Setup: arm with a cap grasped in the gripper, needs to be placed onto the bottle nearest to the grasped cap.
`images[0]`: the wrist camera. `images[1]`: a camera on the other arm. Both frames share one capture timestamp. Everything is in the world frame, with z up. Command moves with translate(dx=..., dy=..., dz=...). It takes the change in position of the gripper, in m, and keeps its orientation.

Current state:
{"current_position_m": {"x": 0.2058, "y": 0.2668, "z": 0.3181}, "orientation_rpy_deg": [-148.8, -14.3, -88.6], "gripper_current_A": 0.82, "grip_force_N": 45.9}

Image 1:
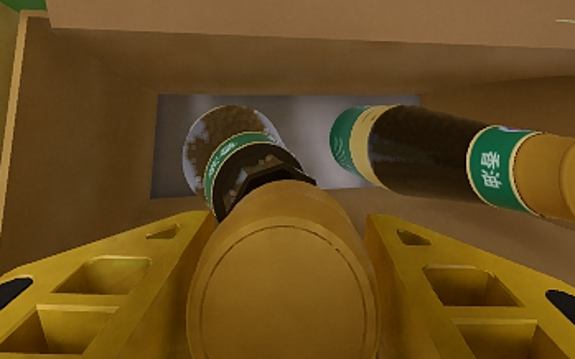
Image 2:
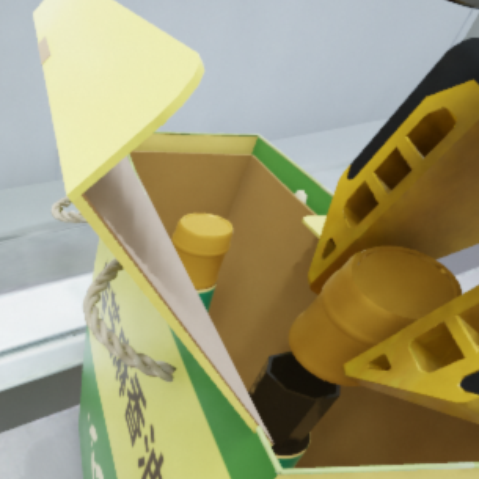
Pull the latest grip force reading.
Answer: 45.9 N
